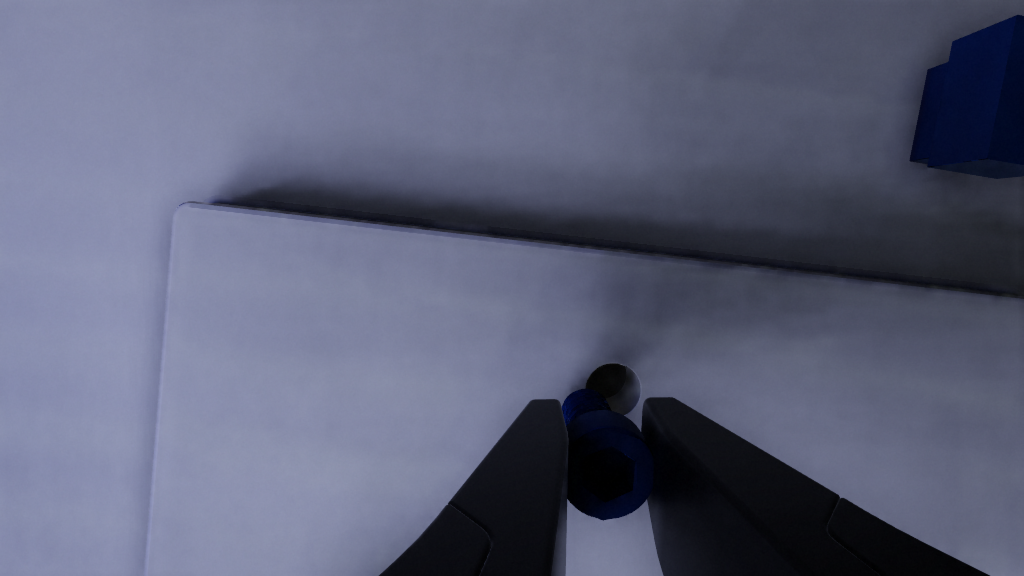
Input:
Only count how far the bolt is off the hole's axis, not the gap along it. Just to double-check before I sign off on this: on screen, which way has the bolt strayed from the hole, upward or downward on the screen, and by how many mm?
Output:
Downward, 3 mm

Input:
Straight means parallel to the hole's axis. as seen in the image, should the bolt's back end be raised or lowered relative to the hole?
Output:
it should be raised.

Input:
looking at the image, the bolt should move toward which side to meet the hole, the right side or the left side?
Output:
the right side
